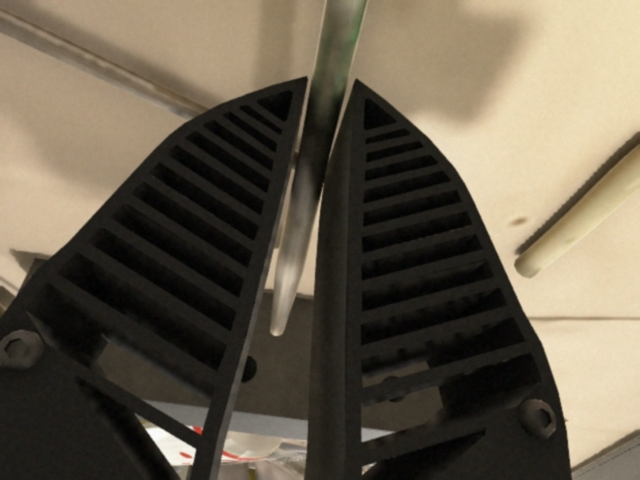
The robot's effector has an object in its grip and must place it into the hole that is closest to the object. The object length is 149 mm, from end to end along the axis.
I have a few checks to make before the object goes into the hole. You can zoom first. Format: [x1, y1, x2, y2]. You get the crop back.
[200, 260, 360, 420]
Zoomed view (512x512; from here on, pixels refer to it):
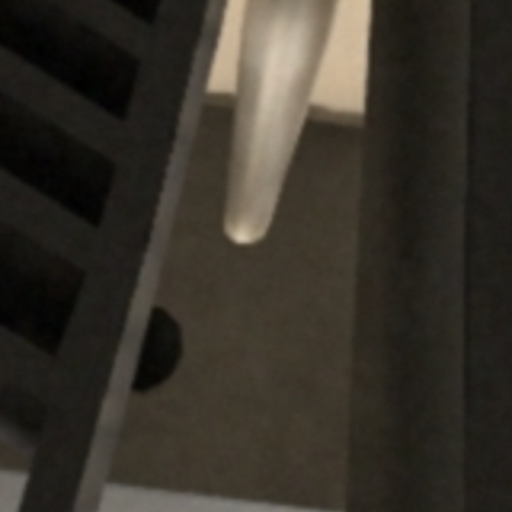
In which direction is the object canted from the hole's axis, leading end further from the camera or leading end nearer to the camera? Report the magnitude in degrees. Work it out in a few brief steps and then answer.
If it were straight, the object would be seen about 23° from end-on
It's seen about 23° from end-on
Its back end leans 23 - 23 = 0°
So: 0 deg
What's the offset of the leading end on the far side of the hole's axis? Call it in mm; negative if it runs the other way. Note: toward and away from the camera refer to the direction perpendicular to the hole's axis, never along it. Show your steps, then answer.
Leading end at [246, 221], hole at [139, 347]
Gap along the axis ≈ 28.9 mm
Pushed straight in, it lands at [222, 326]
Its miss has a component of 31.8 px further from the camera
Scale that way ≈ 9.44 px/mm
Offset = 31.8 / 9.44 = 3.4 mm
So: +3.4
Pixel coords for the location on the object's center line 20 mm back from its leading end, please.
[267, 124]
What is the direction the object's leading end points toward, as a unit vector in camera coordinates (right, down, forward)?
[-0.16, 0.54, 0.83]
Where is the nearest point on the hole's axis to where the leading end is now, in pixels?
[148, 244]
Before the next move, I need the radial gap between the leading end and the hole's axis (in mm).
8.9
